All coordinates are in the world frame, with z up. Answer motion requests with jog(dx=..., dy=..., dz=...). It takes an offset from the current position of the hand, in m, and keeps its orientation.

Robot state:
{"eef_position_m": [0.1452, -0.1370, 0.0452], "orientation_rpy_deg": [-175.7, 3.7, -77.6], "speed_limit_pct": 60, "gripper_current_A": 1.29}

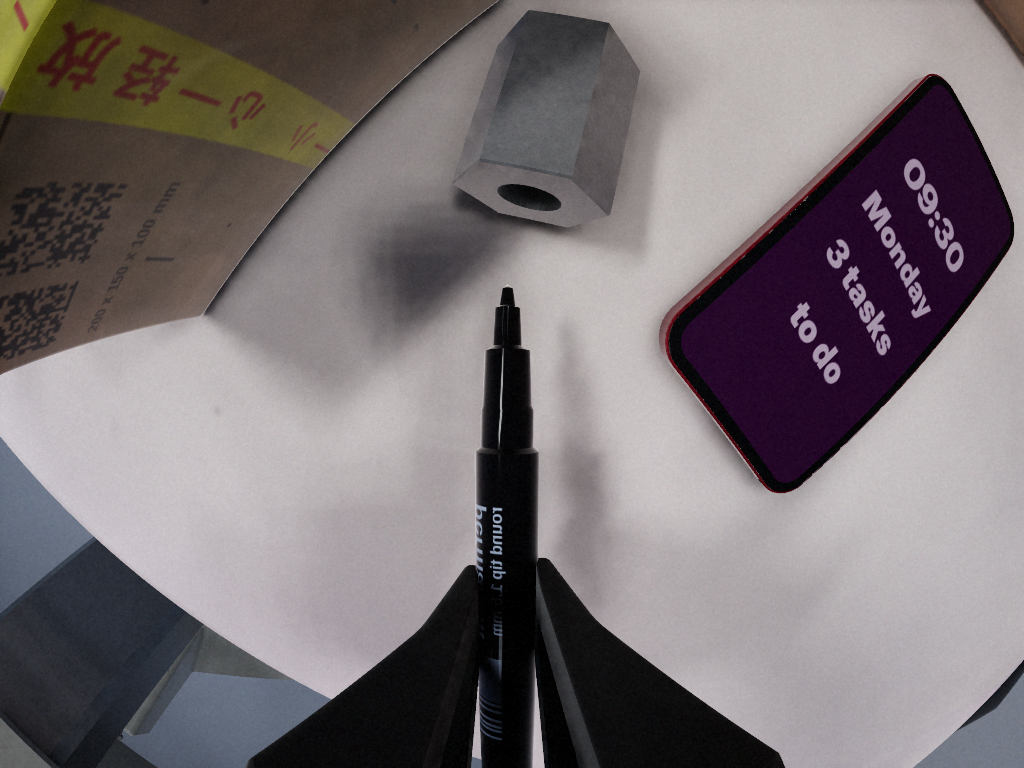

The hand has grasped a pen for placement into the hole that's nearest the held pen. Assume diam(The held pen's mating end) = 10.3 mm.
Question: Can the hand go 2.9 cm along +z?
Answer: jog(dx=0.0000, dy=0.0000, dz=0.0290)
